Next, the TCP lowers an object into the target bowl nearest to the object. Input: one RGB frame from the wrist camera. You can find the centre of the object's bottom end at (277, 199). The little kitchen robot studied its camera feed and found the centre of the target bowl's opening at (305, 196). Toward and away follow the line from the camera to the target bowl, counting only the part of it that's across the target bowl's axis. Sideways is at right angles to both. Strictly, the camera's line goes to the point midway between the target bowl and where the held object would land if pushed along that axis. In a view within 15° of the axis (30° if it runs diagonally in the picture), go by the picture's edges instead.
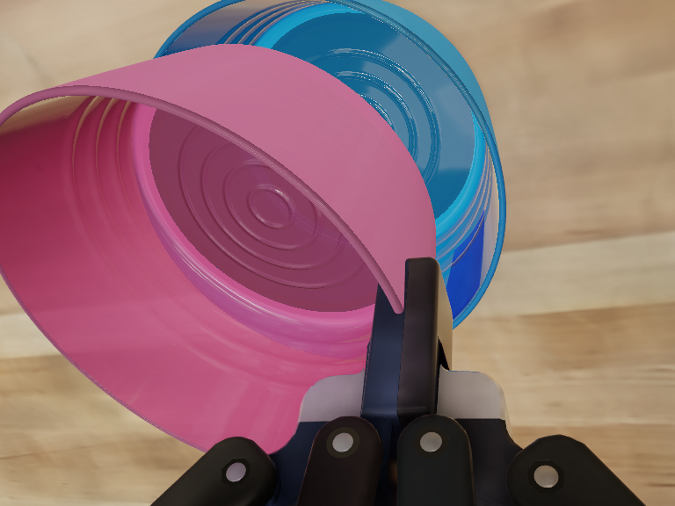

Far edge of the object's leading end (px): (211, 272)
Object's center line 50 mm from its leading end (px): (181, 319)
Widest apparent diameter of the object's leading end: 339 px
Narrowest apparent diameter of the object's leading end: 233 px
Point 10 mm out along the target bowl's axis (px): (292, 211)
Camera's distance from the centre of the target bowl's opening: 22.3 cm
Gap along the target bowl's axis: 0.012 m
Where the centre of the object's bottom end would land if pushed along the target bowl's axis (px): (294, 181)
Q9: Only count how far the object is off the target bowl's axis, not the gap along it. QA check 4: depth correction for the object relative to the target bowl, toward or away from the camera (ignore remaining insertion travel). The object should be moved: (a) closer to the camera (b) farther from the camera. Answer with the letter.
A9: b
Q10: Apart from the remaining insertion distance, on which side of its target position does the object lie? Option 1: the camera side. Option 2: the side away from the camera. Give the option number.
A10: 1
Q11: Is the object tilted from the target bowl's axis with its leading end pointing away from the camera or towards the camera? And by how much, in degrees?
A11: Towards, 10°
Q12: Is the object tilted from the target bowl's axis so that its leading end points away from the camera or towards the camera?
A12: Towards
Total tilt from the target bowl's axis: 10°
